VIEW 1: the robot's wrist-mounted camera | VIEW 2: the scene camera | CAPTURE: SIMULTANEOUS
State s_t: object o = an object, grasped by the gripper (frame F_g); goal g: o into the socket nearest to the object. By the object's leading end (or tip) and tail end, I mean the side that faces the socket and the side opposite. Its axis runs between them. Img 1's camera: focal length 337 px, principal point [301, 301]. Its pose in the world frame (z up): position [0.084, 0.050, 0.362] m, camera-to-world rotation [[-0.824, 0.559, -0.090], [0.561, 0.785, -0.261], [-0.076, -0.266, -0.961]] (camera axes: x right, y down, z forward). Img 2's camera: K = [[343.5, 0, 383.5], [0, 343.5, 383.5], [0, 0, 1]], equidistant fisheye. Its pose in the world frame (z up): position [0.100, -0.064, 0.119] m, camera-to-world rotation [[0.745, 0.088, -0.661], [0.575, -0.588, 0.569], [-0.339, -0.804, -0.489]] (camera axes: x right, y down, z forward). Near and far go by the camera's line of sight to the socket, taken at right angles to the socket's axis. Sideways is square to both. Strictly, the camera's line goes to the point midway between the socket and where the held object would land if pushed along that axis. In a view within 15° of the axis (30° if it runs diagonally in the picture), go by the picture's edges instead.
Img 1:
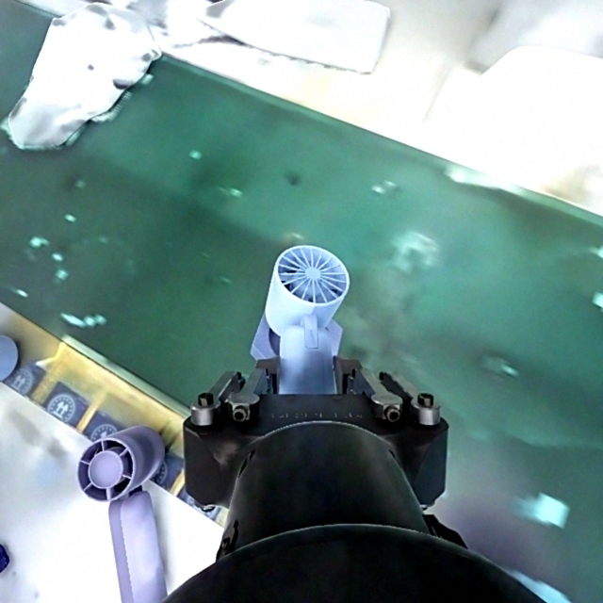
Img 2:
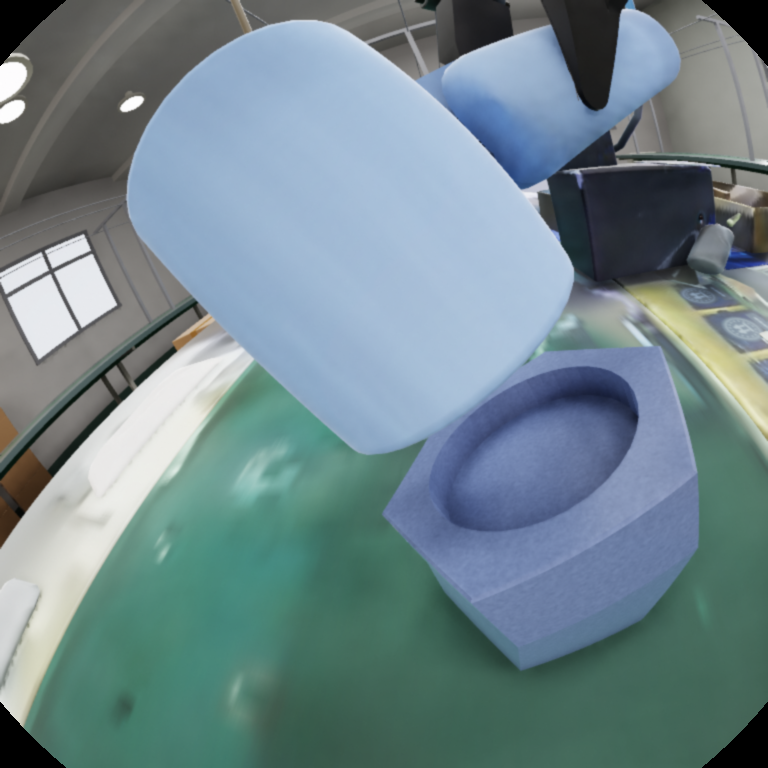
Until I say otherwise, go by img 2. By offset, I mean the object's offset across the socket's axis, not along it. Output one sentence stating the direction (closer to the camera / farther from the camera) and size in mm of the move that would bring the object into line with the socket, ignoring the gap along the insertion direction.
Move it 10.9 mm farther from the camera.
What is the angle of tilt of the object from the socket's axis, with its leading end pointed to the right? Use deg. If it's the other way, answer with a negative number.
8
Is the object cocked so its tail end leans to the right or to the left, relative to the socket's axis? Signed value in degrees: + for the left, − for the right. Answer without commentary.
8
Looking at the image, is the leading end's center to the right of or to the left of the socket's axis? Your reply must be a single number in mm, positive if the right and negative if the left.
-3.7
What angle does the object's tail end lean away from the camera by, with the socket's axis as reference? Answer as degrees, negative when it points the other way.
-1
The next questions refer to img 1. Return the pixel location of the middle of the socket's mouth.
[299, 336]
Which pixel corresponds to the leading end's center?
[296, 314]
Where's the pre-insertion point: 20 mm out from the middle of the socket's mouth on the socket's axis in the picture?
[304, 328]
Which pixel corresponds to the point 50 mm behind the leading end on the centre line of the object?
[311, 278]
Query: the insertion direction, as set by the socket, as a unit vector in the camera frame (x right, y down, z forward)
[-0.20, 0.44, 0.88]
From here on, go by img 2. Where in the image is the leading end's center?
[455, 347]
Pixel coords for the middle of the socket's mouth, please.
[526, 435]
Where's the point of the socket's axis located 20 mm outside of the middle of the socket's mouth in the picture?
[490, 369]
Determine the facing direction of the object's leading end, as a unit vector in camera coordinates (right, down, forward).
[0.68, 0.70, 0.21]
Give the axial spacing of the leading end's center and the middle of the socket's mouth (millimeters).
31.6 mm
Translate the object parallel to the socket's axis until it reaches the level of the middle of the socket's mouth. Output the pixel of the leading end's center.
[525, 466]
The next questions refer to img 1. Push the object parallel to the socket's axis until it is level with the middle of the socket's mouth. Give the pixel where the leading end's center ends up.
[289, 328]
